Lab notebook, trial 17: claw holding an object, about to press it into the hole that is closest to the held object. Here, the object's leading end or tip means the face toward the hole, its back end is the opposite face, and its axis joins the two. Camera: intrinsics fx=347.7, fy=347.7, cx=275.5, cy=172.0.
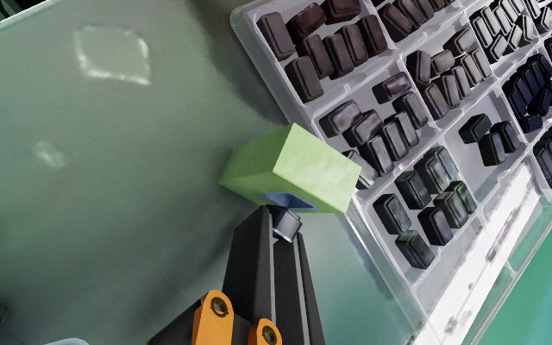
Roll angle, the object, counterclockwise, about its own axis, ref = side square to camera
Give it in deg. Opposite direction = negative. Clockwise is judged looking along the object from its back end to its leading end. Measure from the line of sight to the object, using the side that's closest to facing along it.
-26
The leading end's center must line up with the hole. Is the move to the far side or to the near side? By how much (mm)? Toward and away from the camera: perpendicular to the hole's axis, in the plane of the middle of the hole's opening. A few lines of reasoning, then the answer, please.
Leading end at (282, 210), hole at (287, 201)
Gap along the axis ≈ 4.1 mm
Pushed straight in, it lands at (285, 203)
Its miss has a component of 2.7 px to the far side
Scale that way ≈ 0.44 px/mm
Offset = 2.7 / 0.44 = 6.1 mm
So: 6.1 mm to the near side
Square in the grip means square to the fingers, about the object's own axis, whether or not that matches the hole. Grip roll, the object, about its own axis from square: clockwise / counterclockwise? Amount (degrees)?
1 deg counterclockwise
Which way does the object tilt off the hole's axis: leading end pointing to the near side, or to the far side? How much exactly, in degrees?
0 deg
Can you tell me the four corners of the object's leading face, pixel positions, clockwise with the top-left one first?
(265, 203), (286, 206), (302, 218), (279, 214)
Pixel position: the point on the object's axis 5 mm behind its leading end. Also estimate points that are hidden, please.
(277, 218)
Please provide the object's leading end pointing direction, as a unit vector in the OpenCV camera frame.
[0.51, -0.81, 0.28]
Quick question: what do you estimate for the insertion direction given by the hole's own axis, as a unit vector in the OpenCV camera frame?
[0.38, -0.88, 0.29]
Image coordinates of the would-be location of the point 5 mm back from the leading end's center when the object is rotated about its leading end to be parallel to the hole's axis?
(279, 219)
